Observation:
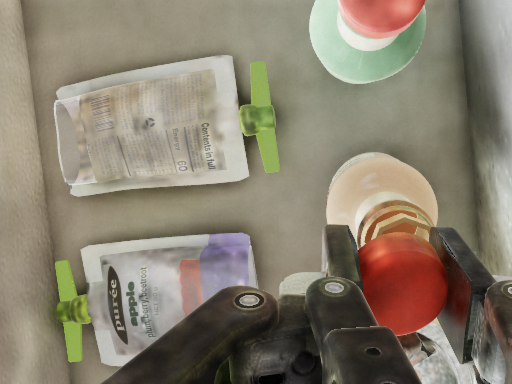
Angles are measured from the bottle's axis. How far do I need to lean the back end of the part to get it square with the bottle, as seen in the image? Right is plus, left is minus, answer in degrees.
-7°

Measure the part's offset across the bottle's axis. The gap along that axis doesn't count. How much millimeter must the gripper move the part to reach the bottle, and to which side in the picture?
5.6 mm to the right

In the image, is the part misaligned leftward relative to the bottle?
Yes

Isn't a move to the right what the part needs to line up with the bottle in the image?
Yes

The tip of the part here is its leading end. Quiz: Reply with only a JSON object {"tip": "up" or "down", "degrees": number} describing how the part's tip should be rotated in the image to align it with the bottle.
{"tip": "down", "degrees": 12}

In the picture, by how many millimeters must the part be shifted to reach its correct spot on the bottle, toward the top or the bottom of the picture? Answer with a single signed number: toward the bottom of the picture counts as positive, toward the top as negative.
-2.7 mm

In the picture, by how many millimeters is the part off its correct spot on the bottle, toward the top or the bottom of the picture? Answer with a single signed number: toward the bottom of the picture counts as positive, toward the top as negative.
+2.7 mm
